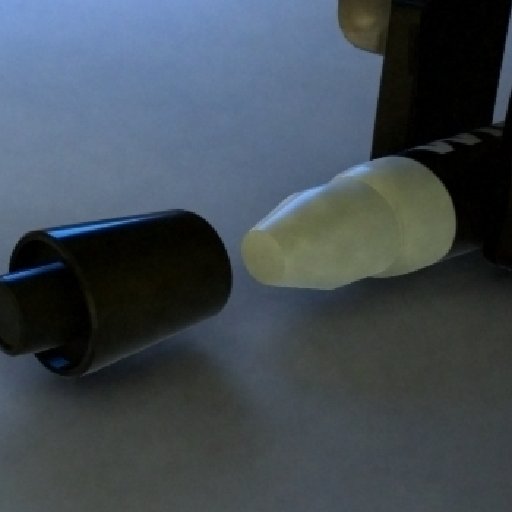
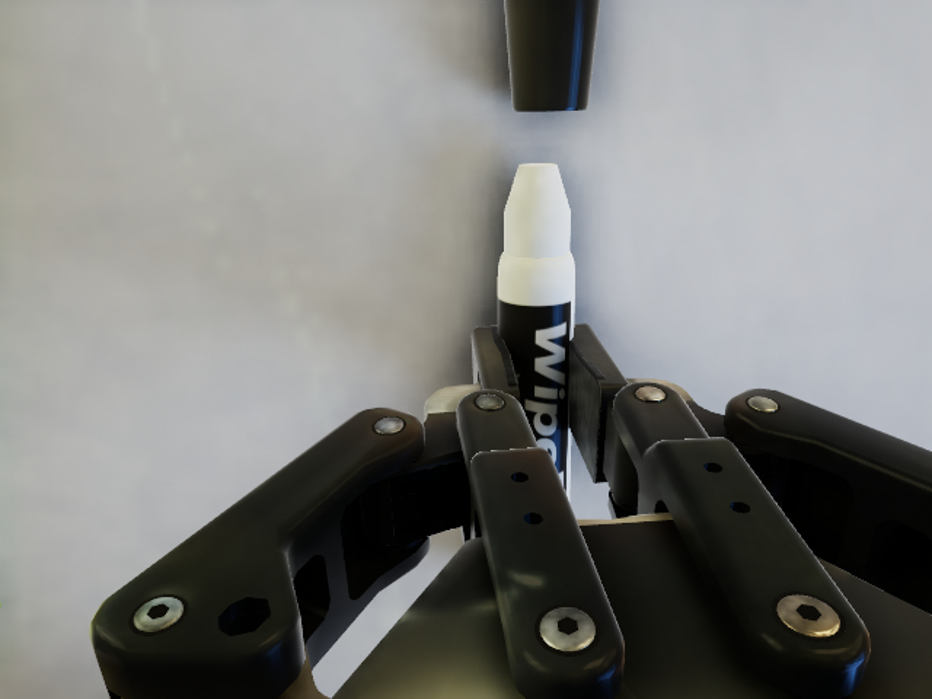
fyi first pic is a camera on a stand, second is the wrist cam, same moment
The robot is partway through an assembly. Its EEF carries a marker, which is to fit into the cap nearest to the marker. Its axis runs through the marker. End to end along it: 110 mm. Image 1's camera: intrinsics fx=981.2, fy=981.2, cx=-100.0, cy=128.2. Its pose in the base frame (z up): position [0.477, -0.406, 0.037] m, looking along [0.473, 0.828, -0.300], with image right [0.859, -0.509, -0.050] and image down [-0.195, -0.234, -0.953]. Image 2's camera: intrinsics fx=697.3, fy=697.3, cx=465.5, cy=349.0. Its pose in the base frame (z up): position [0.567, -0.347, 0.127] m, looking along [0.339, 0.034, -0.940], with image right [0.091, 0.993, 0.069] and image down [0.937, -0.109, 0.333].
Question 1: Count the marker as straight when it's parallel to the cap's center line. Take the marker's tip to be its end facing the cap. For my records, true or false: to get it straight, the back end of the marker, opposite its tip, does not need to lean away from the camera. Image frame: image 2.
False
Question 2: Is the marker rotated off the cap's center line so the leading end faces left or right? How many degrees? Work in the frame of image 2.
0 deg
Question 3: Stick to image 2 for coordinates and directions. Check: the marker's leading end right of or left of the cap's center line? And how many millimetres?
Left, 2.3 mm
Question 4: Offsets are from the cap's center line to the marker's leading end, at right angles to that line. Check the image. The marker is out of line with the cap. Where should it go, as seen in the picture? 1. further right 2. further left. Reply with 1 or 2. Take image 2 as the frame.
1
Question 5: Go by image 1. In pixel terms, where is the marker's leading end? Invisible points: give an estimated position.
(262, 257)
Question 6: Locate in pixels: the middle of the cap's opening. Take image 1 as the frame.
(190, 263)
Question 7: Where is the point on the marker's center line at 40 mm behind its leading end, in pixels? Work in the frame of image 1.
(453, 195)
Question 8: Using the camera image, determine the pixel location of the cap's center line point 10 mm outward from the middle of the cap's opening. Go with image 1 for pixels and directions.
(244, 247)
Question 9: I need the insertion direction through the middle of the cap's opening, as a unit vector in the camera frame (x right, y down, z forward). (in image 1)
[-0.89, 0.16, -0.42]
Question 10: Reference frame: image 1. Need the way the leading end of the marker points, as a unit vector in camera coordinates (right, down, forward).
[-0.89, 0.19, -0.41]
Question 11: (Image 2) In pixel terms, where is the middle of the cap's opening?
(550, 108)
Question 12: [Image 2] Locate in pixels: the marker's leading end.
(537, 164)
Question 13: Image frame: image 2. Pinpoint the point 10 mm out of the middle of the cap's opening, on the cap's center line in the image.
(549, 159)
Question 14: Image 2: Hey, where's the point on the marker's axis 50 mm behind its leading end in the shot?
(534, 384)
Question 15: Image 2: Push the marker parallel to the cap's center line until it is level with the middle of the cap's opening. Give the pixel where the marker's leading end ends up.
(538, 108)
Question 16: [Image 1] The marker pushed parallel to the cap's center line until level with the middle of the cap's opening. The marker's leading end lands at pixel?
(201, 275)
